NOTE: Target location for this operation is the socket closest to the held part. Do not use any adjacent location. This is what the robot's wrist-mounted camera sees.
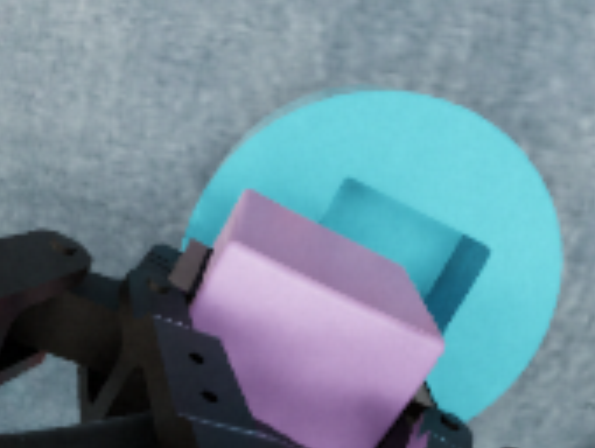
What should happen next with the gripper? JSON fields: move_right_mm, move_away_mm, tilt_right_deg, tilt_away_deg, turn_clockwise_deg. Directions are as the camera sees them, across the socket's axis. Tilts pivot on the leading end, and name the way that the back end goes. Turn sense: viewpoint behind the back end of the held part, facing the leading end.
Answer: {"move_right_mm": 28.6, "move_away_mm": 10.3, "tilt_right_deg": 0, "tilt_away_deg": 0, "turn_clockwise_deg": 0}
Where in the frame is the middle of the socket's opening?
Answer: (377, 291)
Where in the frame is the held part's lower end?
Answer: (282, 305)
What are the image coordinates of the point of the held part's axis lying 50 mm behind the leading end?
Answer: (279, 396)
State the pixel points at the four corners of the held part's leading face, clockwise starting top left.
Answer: (246, 185), (405, 266), (313, 408), (162, 336)
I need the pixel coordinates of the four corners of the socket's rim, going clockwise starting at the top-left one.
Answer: (346, 174), (494, 249), (403, 392), (258, 327)
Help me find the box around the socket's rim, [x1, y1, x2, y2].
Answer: [258, 174, 494, 392]
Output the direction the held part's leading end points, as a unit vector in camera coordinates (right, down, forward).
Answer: [0.05, -0.02, 1.00]
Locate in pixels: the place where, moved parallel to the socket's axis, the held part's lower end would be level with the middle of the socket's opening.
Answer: (282, 278)
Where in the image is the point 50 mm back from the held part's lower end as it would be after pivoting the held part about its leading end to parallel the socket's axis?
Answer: (279, 395)
